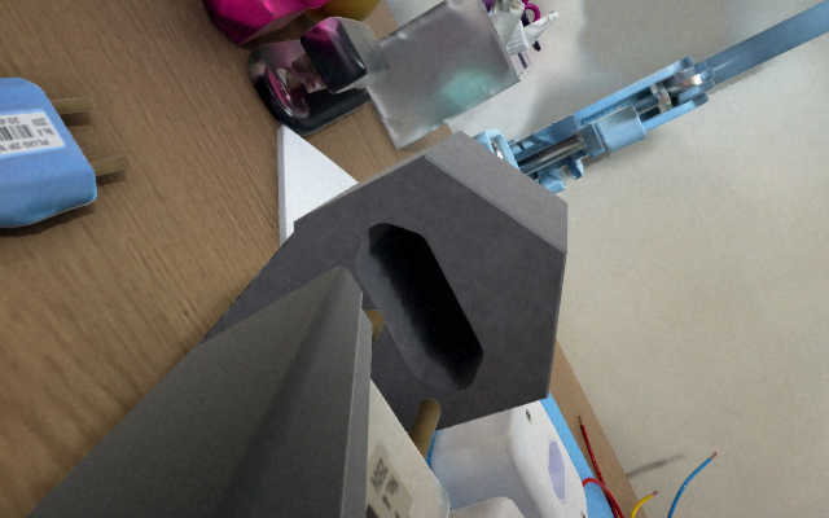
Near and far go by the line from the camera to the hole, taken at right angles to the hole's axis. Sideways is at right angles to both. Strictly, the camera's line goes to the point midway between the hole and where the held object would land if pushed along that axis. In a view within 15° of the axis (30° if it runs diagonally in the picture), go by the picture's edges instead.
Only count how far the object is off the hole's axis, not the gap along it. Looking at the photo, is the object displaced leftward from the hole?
No
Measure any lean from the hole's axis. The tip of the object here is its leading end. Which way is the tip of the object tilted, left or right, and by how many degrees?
Left, 3 degrees
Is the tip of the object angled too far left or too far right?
Too far left
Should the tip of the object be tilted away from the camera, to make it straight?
Yes
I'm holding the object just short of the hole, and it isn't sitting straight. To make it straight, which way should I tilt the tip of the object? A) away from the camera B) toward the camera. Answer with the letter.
A
